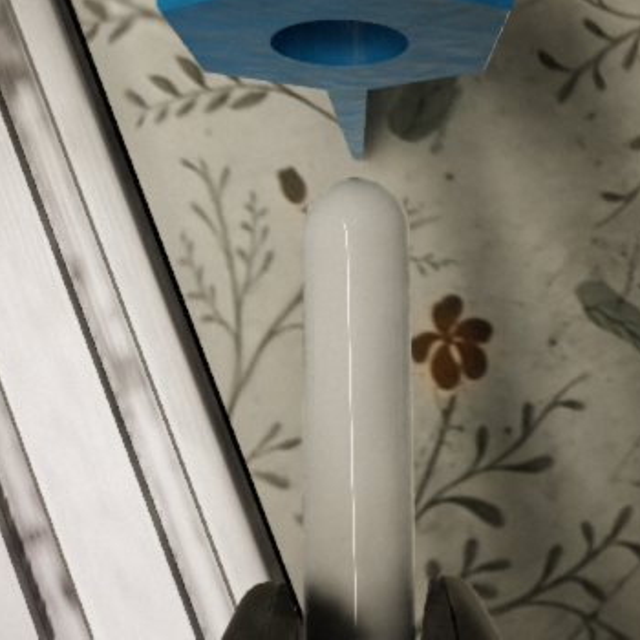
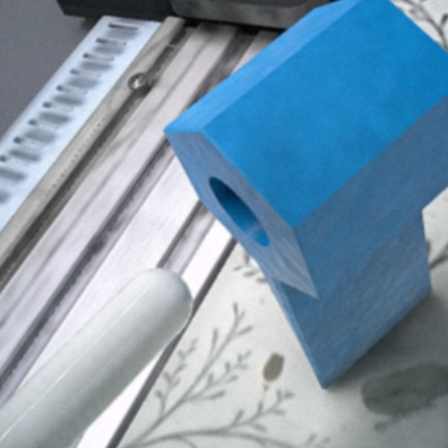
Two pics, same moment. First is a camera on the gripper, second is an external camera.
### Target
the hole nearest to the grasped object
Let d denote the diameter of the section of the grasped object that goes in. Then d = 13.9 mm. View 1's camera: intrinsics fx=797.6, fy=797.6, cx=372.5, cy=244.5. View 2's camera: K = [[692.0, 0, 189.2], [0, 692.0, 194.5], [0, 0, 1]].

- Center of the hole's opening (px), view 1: (339, 44)
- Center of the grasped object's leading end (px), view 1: (355, 177)
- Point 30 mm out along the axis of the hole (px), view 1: (339, 286)
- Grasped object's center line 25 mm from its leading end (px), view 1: (357, 375)
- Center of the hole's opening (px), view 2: (238, 212)
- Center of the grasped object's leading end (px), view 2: (182, 278)
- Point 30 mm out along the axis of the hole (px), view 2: (116, 315)
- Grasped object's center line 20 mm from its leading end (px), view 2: (105, 356)
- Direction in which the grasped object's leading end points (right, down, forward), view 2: [0.70, -0.70, 0.10]
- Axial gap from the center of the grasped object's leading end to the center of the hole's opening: 16.3 mm
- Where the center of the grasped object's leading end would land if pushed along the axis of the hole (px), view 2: (247, 222)
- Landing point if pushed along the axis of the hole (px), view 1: (355, 49)
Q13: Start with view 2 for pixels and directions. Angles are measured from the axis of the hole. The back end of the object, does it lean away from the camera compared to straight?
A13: Yes
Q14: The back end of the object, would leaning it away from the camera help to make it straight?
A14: No
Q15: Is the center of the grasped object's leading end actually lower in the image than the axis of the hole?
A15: Yes
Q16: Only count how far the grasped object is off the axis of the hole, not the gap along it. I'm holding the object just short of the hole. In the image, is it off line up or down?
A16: down
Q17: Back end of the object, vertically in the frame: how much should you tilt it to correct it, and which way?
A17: 5°, up
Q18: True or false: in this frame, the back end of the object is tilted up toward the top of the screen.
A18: False
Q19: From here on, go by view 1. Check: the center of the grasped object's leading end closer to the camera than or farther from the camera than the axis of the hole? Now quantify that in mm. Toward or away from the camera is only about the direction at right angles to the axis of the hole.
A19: 1.7 mm farther
